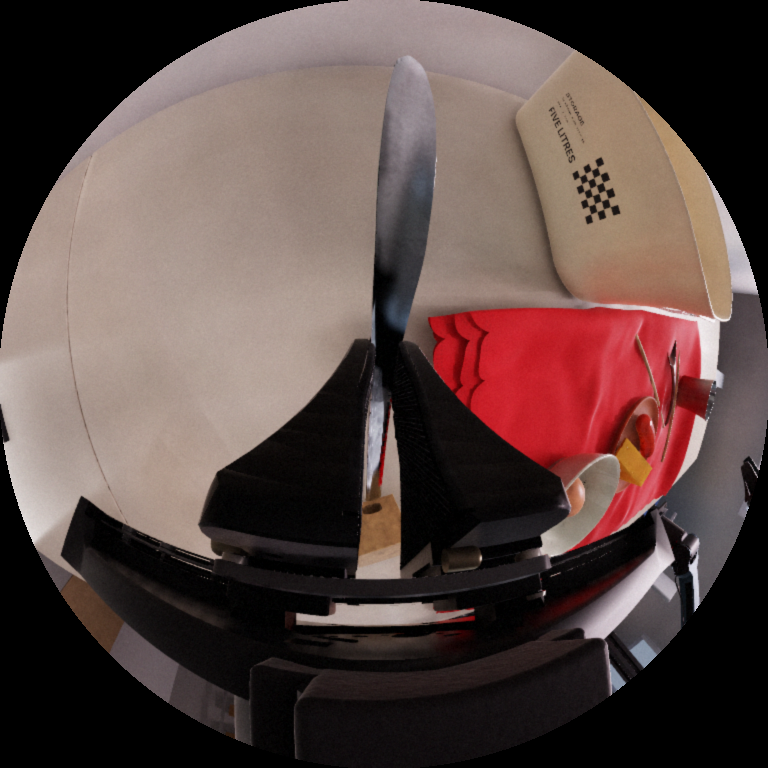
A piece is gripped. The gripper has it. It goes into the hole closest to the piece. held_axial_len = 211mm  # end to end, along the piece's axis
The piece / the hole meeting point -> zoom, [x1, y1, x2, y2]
[330, 450, 430, 550]
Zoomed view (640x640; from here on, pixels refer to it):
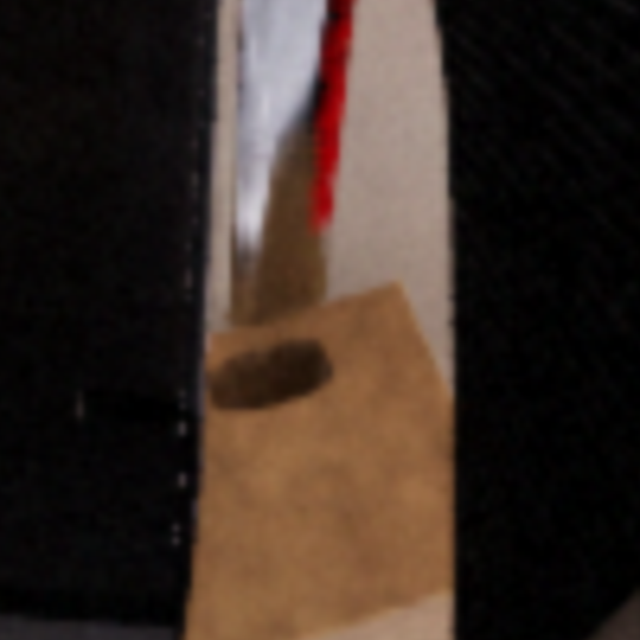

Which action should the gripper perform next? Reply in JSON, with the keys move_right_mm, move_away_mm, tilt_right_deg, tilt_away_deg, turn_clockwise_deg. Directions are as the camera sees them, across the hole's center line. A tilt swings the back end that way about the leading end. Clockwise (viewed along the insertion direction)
{"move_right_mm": 0.0, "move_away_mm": -1.8, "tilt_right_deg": -1, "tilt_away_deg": 0, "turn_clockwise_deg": 0}

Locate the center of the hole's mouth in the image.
(269, 376)

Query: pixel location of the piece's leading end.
(273, 309)

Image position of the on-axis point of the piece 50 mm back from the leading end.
(295, 46)

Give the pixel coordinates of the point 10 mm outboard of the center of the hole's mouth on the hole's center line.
(271, 339)

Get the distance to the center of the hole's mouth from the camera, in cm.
19.4 cm

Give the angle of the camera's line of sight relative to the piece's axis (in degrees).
25°

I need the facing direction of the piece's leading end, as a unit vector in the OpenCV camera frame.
[-0.07, 0.76, 0.64]

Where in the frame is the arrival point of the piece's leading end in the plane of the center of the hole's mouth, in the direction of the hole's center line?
(270, 361)
